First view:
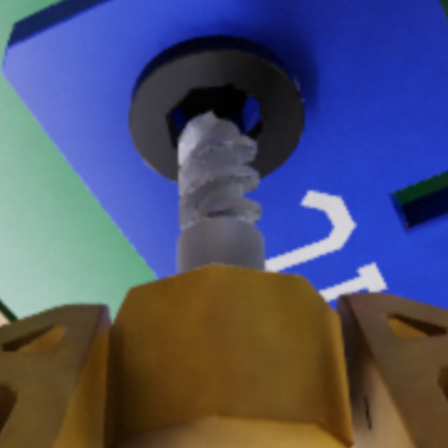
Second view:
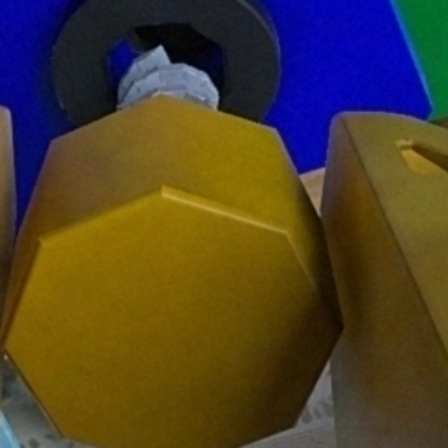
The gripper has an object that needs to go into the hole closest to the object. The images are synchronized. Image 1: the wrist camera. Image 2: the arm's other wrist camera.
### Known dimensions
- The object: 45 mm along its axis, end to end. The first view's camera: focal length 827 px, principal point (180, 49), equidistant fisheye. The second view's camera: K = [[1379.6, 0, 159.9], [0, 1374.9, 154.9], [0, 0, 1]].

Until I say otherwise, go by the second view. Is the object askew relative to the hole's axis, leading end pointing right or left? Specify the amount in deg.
1° left
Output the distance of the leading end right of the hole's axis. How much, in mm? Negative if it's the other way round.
0.1
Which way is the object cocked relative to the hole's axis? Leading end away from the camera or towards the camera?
away
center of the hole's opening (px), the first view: (216, 125)
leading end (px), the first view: (216, 132)
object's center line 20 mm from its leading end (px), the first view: (221, 259)
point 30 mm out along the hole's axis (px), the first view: (226, 292)
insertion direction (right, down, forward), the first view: [0.00, -0.53, 0.85]
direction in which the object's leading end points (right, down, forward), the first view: [0.00, -0.68, 0.73]
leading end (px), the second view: (167, 88)
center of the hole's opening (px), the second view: (166, 75)
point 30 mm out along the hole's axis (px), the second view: (163, 275)
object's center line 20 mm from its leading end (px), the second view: (168, 181)
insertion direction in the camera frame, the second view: [0.01, -0.63, 0.78]
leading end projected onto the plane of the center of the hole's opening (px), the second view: (167, 77)
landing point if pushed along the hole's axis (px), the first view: (216, 123)
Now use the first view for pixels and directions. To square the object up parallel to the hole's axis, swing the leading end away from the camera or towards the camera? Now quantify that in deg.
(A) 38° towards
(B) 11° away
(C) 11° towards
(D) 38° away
B
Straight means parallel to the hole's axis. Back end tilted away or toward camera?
away
